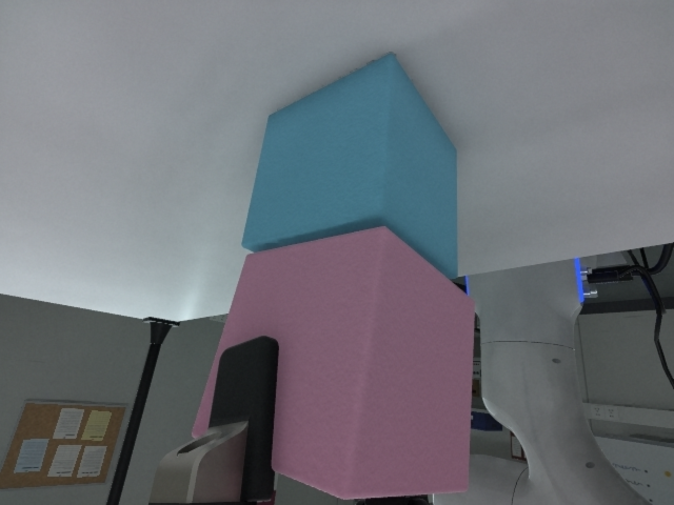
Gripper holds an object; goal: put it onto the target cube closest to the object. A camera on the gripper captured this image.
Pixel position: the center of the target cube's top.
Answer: (352, 263)
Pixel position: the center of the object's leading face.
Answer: (361, 276)
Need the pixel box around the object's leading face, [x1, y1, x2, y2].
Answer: [245, 223, 476, 305]
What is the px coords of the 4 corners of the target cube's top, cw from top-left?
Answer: (238, 247), (380, 216), (459, 279), (336, 289)
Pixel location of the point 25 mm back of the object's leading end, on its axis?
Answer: (349, 345)
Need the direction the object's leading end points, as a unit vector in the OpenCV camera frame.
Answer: [0.18, -0.90, 0.39]
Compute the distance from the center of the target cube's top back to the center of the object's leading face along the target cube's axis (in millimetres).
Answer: 5.7
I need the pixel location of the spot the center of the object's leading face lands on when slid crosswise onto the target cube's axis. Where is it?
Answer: (350, 278)
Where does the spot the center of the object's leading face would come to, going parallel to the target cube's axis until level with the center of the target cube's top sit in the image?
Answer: (362, 261)
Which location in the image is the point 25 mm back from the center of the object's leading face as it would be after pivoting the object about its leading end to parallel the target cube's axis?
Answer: (355, 346)
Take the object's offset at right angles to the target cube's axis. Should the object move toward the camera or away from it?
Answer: away
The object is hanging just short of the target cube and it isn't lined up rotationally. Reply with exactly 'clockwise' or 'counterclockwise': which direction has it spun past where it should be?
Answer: counterclockwise
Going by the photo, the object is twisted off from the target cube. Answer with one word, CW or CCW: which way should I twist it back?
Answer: CW
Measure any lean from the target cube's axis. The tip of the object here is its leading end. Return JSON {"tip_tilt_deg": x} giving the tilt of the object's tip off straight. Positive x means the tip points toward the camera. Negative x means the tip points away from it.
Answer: {"tip_tilt_deg": -3.1}
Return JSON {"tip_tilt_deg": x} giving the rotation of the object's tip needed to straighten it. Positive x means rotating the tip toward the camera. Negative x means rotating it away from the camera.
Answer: {"tip_tilt_deg": 3.1}
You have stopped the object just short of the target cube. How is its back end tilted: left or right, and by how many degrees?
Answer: Left, 4.5°
